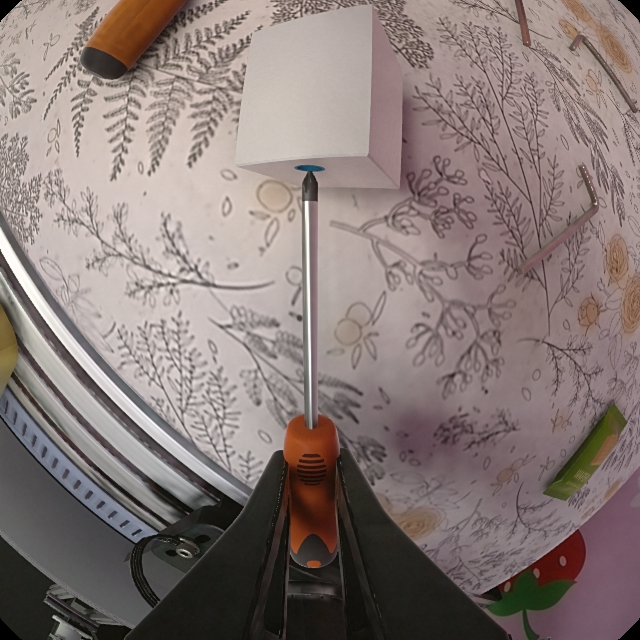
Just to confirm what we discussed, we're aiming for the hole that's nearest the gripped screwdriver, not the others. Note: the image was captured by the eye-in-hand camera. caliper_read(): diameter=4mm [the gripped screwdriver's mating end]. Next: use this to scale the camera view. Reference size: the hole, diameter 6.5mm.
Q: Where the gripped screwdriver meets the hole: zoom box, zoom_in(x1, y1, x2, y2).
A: zoom_in(260, 120, 390, 250)
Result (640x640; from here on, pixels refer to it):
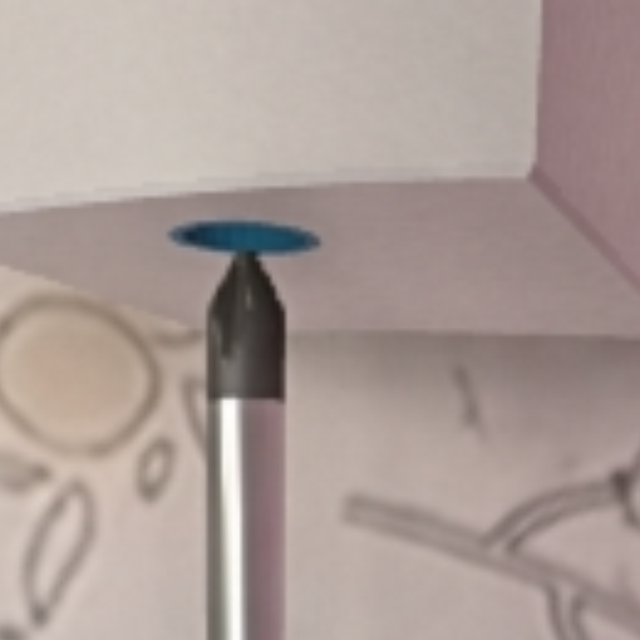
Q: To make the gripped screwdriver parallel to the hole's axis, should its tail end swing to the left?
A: Yes
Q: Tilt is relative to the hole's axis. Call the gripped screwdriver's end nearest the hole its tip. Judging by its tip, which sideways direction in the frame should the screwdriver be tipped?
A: Right
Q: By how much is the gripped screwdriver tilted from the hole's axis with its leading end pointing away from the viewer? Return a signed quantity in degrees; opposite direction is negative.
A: -2.0
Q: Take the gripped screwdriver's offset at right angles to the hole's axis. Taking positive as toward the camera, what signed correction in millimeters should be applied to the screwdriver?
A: -3 mm
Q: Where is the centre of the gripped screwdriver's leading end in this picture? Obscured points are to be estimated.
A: [246, 251]
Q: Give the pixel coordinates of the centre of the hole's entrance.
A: [244, 238]
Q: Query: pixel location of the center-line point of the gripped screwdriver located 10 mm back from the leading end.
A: [245, 447]
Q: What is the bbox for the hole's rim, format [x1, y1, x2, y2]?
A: [181, 224, 307, 252]
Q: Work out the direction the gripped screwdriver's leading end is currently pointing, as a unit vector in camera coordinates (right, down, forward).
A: [0.01, -0.95, -0.30]
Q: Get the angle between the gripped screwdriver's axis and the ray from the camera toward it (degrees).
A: 79.4
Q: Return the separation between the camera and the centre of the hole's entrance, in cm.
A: 8.0 cm
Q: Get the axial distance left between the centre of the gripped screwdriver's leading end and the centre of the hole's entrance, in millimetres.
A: 1
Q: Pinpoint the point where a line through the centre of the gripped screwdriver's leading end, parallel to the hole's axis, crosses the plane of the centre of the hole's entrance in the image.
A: [248, 224]
